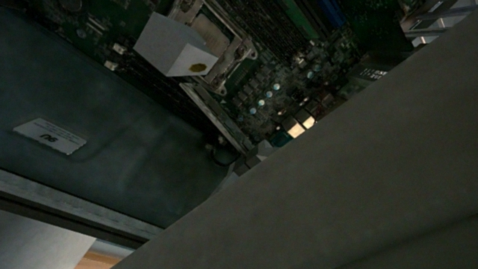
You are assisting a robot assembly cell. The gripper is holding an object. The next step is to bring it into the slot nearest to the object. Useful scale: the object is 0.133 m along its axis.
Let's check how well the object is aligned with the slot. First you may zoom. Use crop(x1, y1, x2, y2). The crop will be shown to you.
crop(120, 0, 290, 170)
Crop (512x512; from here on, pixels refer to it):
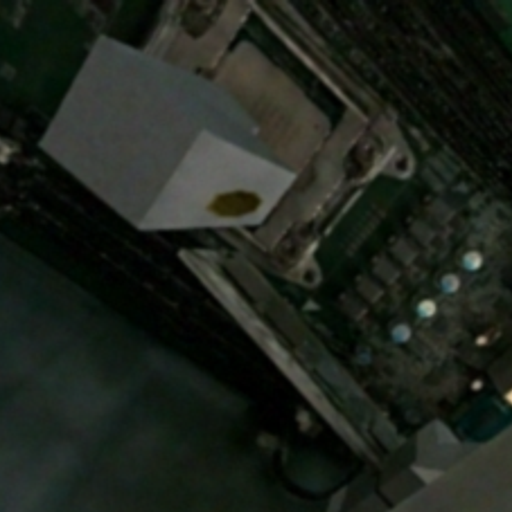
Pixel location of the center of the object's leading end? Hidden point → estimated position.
(214, 252)
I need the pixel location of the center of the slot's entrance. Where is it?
(239, 204)
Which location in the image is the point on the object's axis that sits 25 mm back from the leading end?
(289, 338)
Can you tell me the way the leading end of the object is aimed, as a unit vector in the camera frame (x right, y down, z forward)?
[-0.66, -0.75, -0.12]
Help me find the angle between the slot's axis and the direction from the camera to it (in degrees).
77°
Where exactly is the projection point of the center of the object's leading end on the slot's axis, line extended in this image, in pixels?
(253, 217)
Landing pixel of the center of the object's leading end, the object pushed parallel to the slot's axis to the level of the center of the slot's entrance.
(198, 239)
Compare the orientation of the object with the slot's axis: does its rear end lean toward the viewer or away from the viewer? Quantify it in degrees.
toward, 5°
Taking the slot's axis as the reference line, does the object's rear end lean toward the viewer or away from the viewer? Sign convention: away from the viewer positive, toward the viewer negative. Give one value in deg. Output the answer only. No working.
-5
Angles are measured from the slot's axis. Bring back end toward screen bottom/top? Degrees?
Toward screen top, 8°
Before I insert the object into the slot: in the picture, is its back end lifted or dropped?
Dropped
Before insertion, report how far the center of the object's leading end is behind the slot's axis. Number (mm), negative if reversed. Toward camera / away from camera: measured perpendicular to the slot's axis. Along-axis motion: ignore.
-8.5
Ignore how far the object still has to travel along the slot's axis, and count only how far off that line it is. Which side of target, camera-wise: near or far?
Near.
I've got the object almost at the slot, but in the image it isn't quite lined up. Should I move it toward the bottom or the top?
top
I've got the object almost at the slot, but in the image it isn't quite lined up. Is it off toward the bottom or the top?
bottom
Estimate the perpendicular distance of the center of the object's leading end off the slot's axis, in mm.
14.8 mm
